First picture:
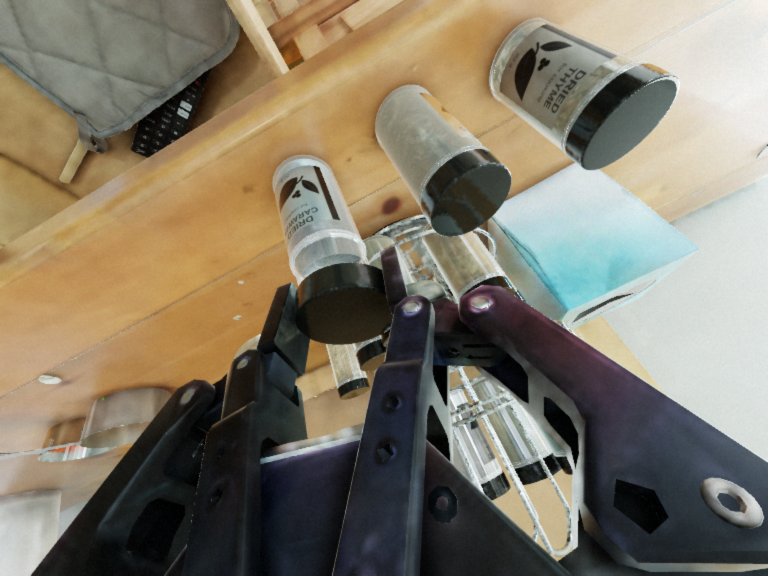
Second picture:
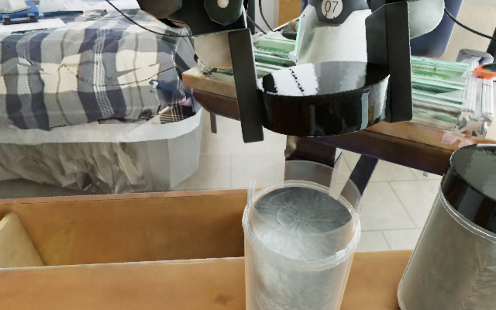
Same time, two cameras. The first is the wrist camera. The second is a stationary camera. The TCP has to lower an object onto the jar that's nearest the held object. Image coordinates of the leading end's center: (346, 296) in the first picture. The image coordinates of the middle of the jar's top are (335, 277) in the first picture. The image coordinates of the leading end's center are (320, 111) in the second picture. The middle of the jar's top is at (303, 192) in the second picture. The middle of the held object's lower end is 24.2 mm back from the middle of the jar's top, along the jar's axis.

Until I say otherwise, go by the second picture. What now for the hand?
Tilt the object's back end 9° right and 6° towards the camera, pivoting on its leading end. Shift the object 2.6 mm left and 16.5 mm towards the camera. Then push it straight on.
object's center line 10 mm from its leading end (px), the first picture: (348, 315)
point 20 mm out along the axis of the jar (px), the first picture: (345, 307)
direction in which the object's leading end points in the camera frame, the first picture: [-0.18, -0.77, 0.61]
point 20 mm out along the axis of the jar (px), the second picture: (308, 145)
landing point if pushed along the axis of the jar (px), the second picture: (313, 166)
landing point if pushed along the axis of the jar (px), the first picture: (333, 257)
